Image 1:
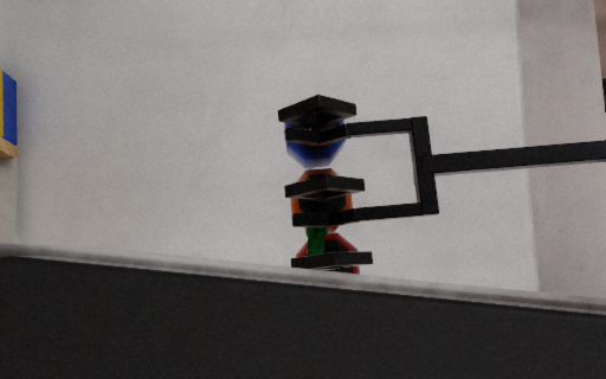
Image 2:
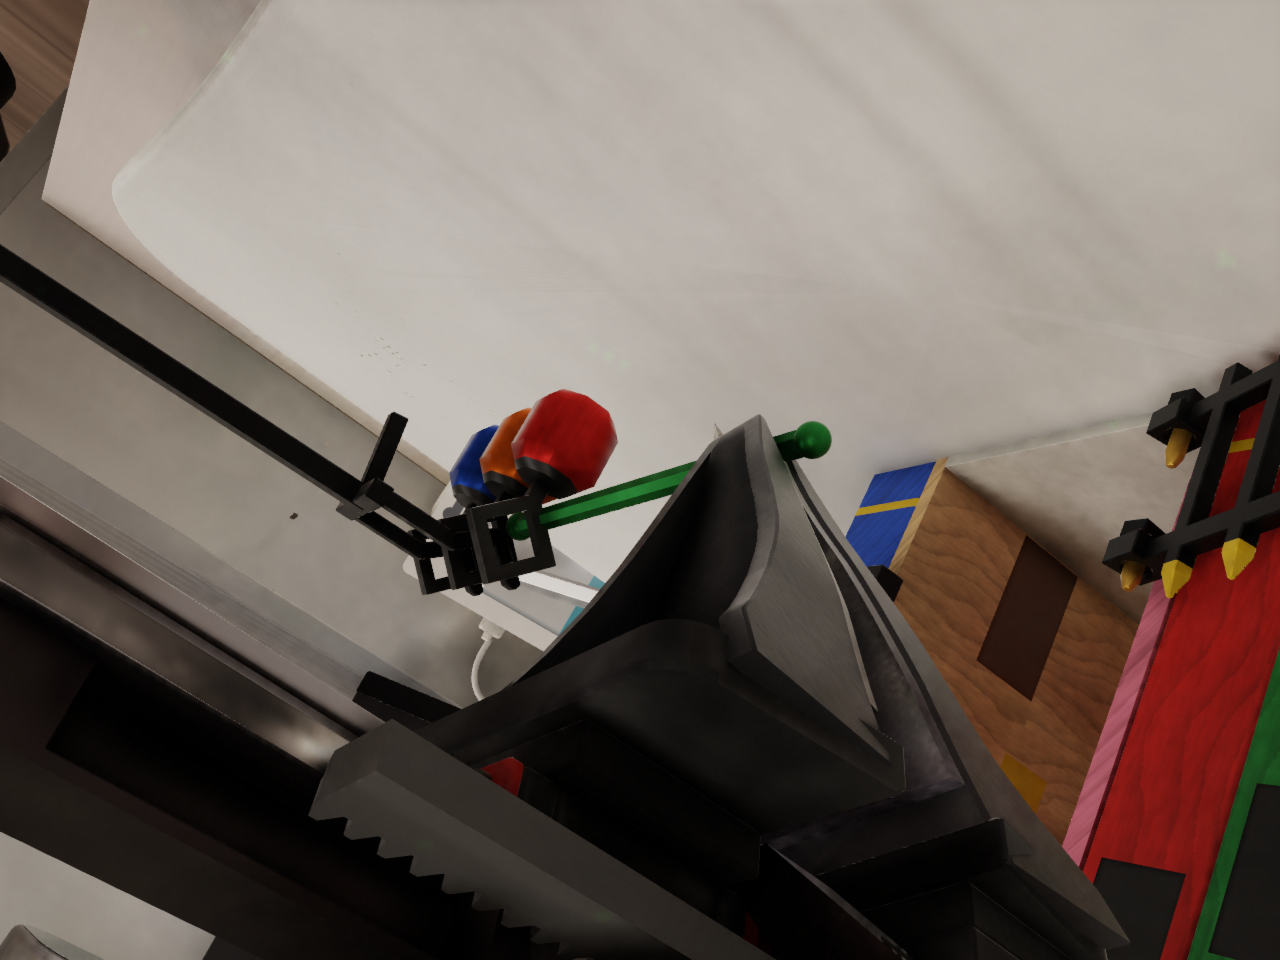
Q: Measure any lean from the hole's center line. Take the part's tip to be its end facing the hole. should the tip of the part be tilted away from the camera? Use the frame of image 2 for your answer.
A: yes
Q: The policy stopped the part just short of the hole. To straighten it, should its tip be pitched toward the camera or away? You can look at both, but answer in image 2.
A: Its tip should be pitched away from the camera.
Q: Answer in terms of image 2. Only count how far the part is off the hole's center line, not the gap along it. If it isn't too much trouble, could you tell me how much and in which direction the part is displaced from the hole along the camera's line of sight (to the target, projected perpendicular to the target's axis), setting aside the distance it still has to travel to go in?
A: 4.9 mm away from the camera
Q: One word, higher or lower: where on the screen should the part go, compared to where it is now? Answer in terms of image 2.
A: lower
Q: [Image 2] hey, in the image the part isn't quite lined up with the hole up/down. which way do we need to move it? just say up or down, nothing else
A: down
